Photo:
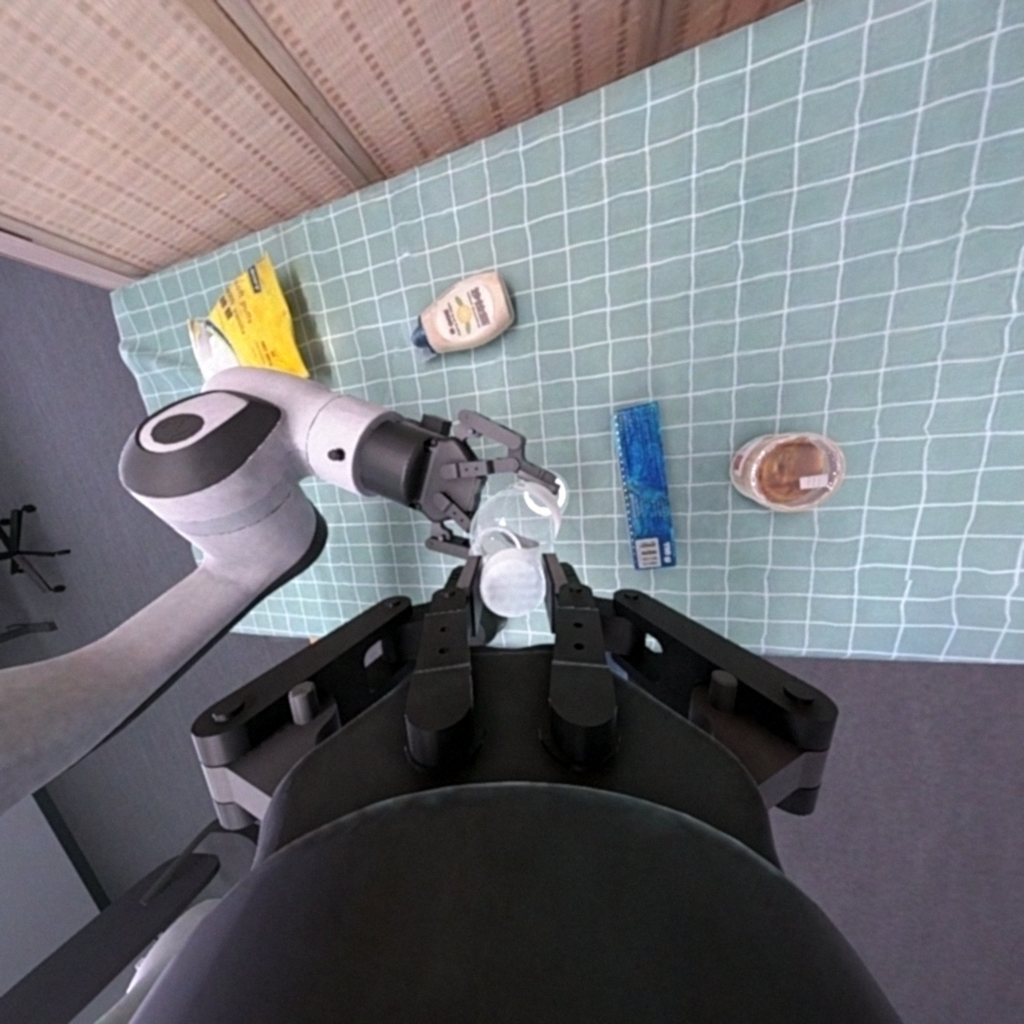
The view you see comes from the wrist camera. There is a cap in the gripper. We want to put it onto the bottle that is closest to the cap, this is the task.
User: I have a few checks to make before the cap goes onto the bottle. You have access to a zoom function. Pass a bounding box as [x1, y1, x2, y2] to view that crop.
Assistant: [460, 470, 630, 640]
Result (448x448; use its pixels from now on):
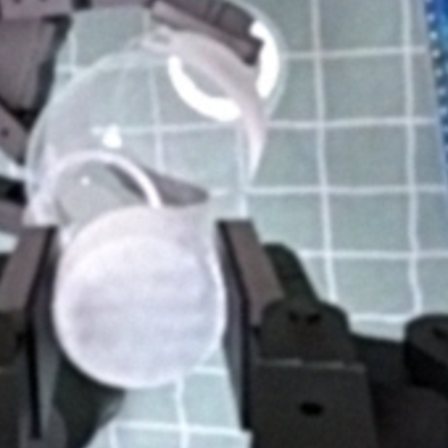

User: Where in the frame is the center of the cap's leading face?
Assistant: [138, 277]

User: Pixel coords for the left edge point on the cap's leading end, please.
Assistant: [57, 279]

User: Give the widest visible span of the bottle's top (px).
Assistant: 121 px

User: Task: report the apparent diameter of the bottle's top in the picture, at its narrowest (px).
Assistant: 107 px

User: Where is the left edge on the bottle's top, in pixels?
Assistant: [21, 230]

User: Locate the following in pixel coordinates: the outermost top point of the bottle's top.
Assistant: [78, 178]

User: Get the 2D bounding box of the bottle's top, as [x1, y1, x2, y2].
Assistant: [22, 178, 137, 292]

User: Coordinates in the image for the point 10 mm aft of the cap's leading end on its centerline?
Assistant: [139, 305]

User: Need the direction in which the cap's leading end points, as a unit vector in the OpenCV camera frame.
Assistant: [-0.01, -0.30, 0.95]

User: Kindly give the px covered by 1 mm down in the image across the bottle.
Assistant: 4.4

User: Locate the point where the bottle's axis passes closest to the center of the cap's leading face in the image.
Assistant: [47, 273]

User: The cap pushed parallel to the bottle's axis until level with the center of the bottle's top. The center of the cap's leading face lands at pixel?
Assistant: [161, 239]

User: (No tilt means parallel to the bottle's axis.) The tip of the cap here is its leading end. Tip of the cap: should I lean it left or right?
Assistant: Right.

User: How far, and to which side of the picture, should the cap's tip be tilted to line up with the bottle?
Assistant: 15° to the right

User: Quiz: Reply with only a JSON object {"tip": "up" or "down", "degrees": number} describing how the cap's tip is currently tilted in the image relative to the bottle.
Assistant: {"tip": "up", "degrees": 4}

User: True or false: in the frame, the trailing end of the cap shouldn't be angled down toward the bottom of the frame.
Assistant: True

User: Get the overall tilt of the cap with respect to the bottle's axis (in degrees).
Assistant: 16 deg
